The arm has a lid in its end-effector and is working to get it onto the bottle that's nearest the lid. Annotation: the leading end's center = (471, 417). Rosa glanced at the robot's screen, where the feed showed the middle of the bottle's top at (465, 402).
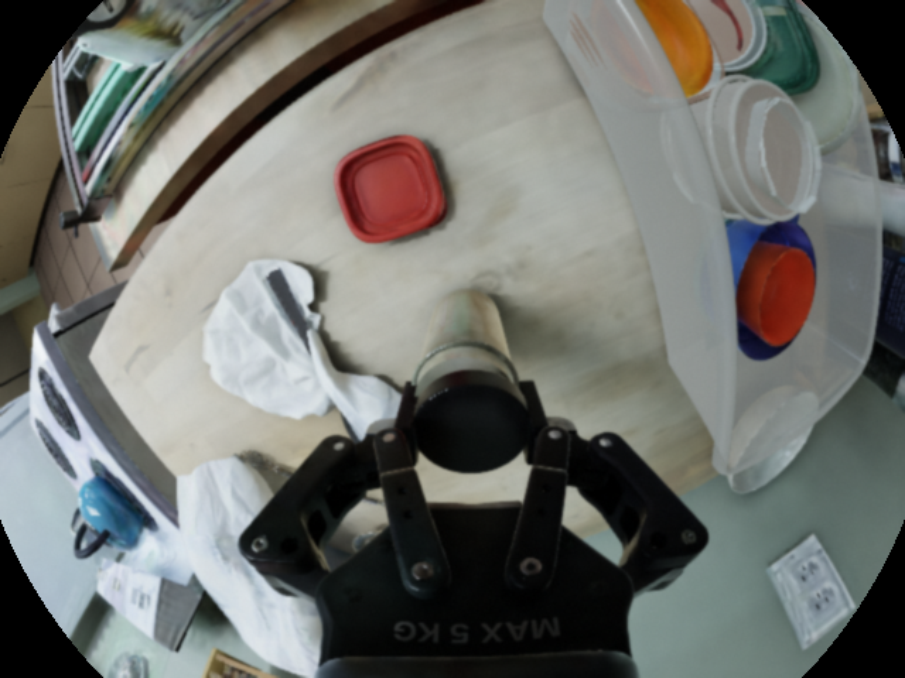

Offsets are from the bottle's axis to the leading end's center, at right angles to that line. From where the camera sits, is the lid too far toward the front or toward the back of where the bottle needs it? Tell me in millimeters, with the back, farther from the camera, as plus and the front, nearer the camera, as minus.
+5.6 mm
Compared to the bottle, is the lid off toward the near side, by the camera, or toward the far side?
Toward the far side, 5.6 mm.
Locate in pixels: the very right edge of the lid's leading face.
(527, 416)
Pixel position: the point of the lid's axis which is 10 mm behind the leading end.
(471, 432)
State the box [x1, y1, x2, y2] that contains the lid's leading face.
[415, 369, 527, 457]
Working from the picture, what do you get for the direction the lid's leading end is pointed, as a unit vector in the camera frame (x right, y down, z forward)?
[0.03, -0.42, 0.91]
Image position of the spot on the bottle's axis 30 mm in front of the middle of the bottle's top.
(464, 448)
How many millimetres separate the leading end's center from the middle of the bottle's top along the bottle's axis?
4.0 mm
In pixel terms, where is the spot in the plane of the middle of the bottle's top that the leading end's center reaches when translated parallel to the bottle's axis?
(471, 412)
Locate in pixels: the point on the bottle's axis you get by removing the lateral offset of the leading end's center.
(465, 407)
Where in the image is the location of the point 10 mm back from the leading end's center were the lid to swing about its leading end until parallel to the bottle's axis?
(471, 432)
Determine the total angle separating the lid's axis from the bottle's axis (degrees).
0.6°
